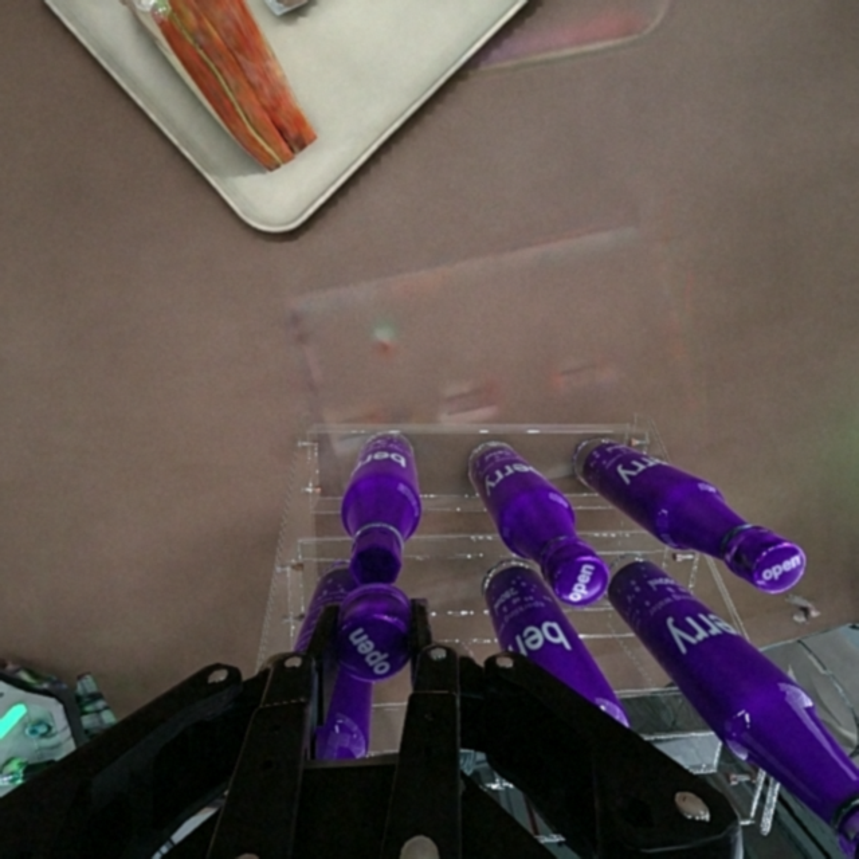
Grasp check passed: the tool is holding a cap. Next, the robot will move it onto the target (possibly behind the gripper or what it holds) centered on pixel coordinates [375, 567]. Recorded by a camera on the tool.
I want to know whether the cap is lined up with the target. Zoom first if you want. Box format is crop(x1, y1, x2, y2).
crop(310, 530, 480, 700)
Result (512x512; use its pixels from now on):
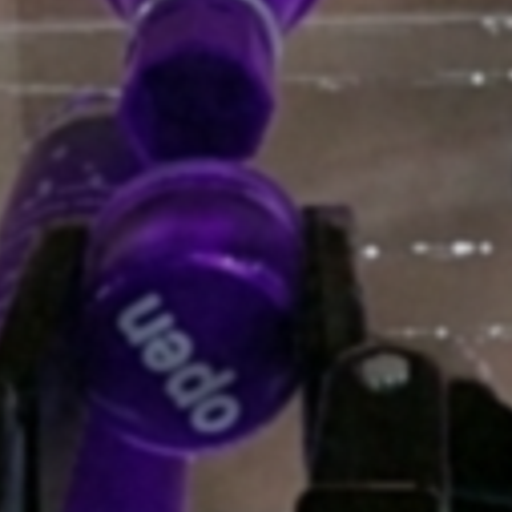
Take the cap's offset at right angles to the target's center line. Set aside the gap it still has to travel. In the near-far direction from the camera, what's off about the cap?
It's too far from the camera.
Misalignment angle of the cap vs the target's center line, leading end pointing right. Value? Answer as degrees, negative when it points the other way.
1
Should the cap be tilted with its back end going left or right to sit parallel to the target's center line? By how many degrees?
Right, 1 degree
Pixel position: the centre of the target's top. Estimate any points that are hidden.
(196, 110)
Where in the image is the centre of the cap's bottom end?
(199, 260)
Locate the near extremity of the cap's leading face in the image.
(209, 158)
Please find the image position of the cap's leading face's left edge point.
(85, 253)
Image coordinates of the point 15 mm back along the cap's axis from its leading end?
(190, 344)
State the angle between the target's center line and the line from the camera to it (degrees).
32 degrees
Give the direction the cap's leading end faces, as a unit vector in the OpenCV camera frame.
[-0.07, -0.19, 0.98]
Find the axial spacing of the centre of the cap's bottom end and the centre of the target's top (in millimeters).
28 mm
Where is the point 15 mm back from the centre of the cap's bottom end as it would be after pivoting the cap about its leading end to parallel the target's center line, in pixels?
(192, 346)
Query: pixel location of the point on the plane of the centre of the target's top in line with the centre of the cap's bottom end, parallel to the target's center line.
(209, 135)
